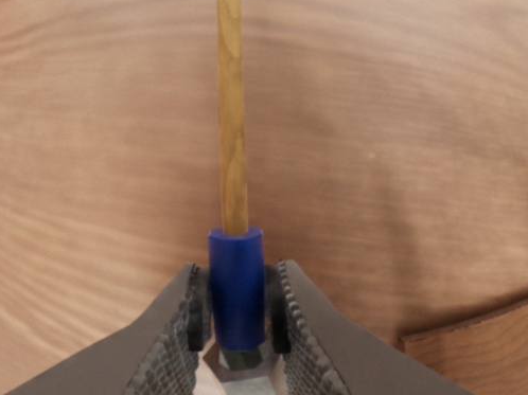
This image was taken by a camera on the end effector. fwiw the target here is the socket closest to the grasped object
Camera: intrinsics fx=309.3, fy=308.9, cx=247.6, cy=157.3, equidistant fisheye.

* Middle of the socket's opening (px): [243, 351]
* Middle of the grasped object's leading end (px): [240, 338]
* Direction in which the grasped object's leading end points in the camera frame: [0.03, 1.00, 0.03]
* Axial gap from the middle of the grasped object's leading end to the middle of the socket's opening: 6.3 mm
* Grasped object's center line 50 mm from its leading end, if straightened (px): [190, 193]
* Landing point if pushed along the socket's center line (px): [245, 351]

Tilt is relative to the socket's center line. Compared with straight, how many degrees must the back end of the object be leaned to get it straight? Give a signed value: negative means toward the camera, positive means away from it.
-6°

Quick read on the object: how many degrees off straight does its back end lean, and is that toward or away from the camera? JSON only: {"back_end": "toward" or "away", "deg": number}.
{"back_end": "away", "deg": 6}

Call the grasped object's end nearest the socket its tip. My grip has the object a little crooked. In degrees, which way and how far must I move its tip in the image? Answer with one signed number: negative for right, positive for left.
-14°

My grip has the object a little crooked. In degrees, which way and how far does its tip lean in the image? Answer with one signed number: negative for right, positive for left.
14°
